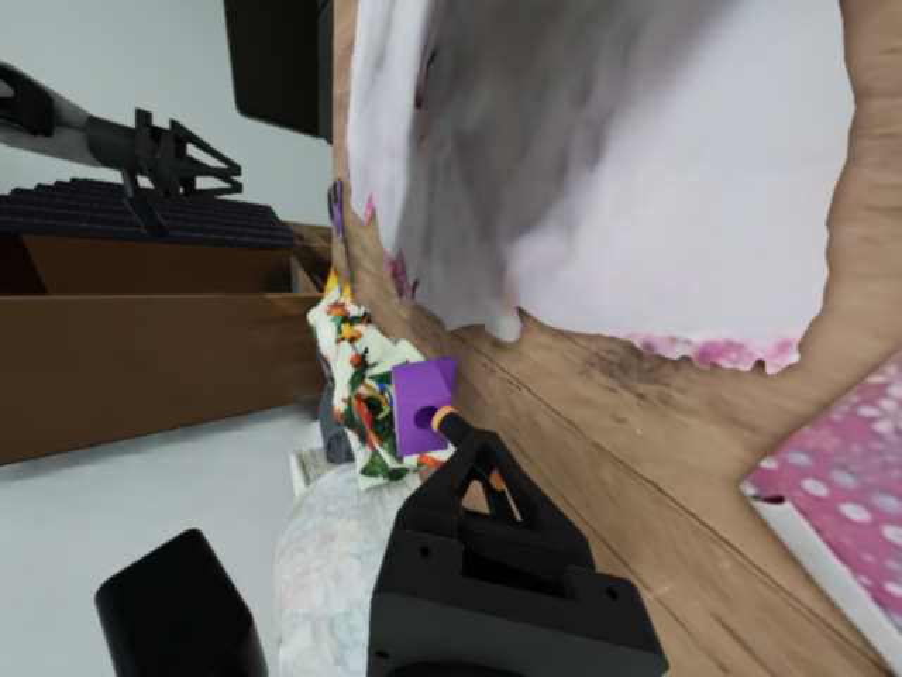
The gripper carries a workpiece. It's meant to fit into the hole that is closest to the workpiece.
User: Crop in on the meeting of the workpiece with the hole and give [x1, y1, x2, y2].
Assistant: [370, 360, 520, 510]
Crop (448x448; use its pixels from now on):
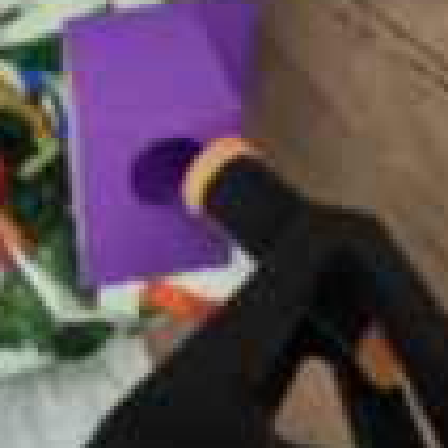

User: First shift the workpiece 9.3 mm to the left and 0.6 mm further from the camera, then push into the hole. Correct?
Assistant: No. Swing the workpiece's rear end 24° to the left and 15° nearer to the camera, pivoting on its leading end. Then make that move, and slide it straight in.

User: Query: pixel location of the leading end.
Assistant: x=213, y=171

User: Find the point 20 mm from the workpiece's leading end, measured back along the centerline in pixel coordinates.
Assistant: x=274, y=224

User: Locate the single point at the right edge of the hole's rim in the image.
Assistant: x=211, y=158

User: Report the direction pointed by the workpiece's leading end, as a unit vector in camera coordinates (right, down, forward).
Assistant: [-0.67, -0.39, 0.63]

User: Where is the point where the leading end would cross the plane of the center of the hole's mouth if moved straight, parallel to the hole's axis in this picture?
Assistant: x=208, y=156
